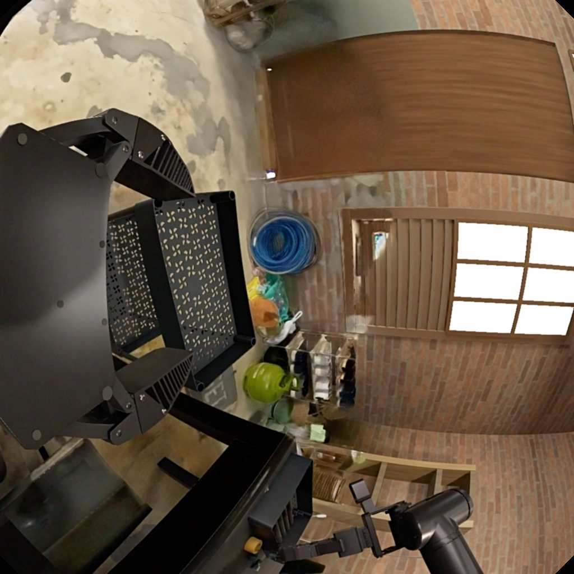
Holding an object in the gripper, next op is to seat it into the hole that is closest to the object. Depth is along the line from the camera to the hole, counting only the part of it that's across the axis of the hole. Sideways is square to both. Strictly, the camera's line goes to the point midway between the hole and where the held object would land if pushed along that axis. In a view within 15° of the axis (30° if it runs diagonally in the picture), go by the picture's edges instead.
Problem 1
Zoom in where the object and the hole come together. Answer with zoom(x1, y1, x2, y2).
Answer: zoom(230, 474, 330, 574)
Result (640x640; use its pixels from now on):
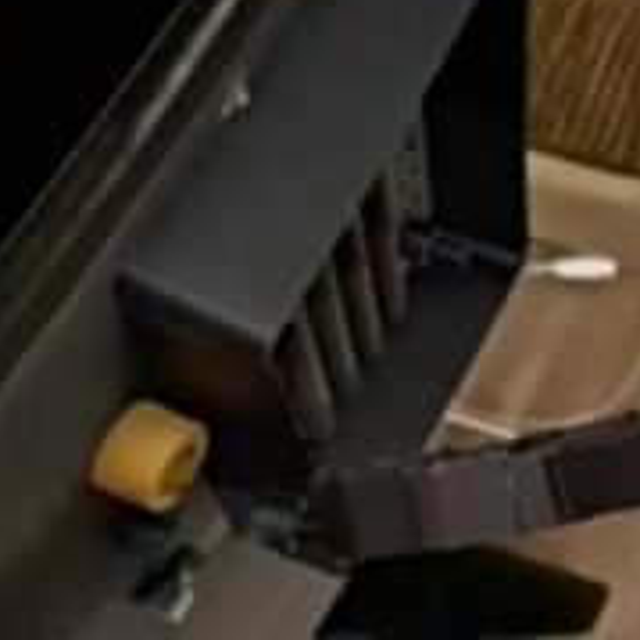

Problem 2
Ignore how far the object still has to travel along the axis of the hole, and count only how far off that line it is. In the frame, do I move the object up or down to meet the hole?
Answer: up

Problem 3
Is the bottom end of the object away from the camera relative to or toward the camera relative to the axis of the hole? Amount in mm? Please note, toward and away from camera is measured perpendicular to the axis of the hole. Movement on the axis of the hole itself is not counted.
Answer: Can't tell exactly from this view: somewhere between 10 mm toward and 6 mm away. A closer look or another angle would help.

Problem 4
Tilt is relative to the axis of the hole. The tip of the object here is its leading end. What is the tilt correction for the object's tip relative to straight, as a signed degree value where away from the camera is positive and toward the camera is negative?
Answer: +9°

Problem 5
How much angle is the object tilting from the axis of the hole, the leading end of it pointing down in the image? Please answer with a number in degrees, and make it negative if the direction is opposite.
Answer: 13

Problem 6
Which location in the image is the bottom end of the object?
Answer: (253, 515)

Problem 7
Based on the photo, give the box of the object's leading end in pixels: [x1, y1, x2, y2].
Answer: [244, 488, 261, 543]

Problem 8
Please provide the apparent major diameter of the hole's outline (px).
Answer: 59

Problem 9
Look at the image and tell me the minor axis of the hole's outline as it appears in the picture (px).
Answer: 20

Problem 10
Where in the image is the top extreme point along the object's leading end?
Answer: (260, 488)

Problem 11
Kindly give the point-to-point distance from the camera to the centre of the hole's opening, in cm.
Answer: 63.1 cm

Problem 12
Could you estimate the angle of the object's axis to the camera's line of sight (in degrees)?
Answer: 84

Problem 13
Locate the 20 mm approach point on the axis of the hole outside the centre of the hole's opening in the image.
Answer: (235, 494)

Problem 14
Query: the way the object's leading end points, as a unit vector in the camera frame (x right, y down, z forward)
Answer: [-0.98, -0.07, 0.19]

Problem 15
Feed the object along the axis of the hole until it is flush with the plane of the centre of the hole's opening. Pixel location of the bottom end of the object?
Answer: (166, 477)

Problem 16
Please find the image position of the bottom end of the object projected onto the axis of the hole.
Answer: (264, 507)
